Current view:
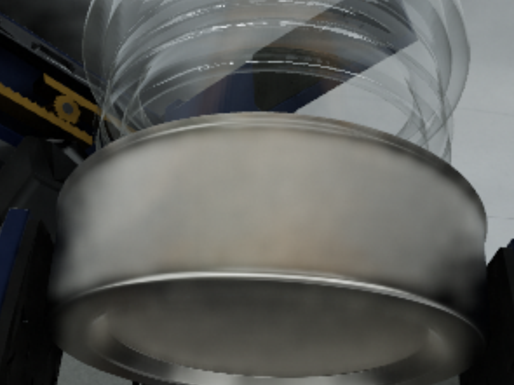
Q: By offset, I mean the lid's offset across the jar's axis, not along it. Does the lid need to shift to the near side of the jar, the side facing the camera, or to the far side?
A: near

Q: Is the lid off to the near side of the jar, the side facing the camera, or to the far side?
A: far
